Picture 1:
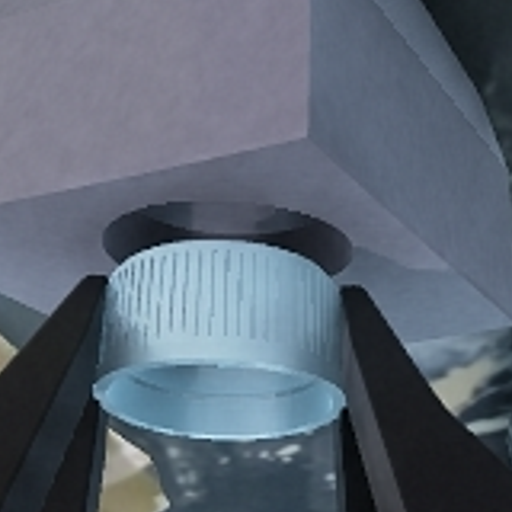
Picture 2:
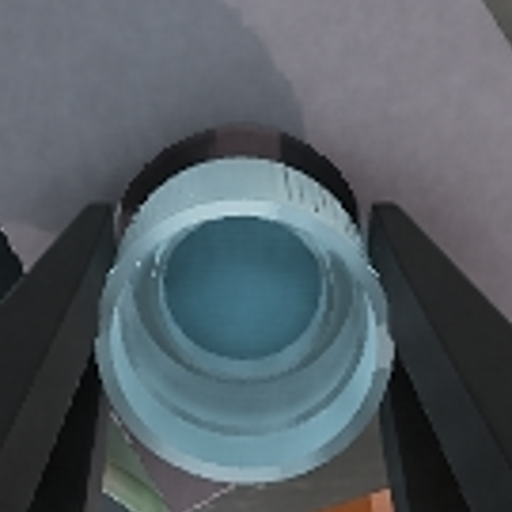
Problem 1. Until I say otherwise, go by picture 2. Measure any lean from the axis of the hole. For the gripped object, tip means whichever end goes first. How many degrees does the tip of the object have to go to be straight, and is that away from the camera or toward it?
6°, away from the camera
